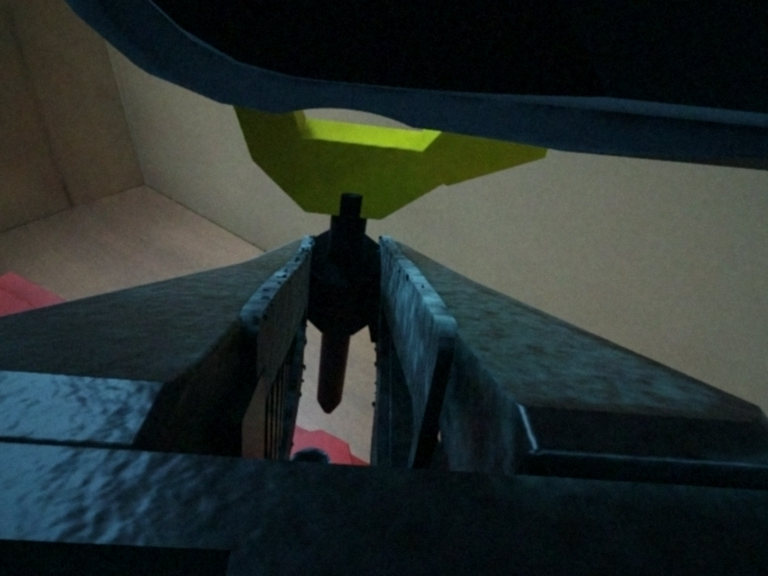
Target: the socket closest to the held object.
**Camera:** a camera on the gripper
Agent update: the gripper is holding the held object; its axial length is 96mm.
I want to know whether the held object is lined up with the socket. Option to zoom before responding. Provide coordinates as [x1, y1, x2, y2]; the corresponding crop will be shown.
[150, 280, 420, 550]
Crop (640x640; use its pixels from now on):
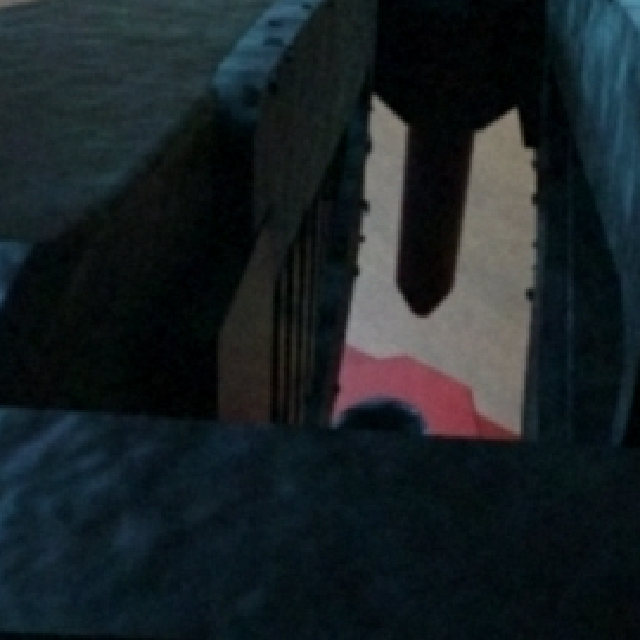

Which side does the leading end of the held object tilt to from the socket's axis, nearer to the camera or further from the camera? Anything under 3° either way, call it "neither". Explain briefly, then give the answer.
If it were straight, the held object would be seen about 42° from end-on
It's seen about 29° from end-on
Its back end leans 42 - 29 = 13° nearer to the camera, so its leading end points further from the camera
Final answer: Further

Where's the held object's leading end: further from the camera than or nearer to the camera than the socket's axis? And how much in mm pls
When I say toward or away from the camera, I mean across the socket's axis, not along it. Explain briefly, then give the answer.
Leading end at (421, 308), socket at (378, 438)
Gap along the axis ≈ 16.7 mm
Pushed straight in, it lands at (429, 410)
Its miss has a component of 20.6 px further from the camera
Scale that way ≈ 7.55 px/mm
Offset = 20.6 / 7.55 = 2.7 mm
Final answer: 2.7 mm further

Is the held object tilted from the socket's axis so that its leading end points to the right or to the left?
Left

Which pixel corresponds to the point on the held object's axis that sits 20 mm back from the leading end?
(433, 199)

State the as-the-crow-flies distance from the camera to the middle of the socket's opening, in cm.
15.6 cm

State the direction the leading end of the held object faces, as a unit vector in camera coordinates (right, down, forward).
[-0.13, 0.66, 0.74]

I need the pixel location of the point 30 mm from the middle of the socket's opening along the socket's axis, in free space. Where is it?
(355, 243)

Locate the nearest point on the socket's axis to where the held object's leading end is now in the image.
(366, 335)

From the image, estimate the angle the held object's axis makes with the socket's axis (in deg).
14
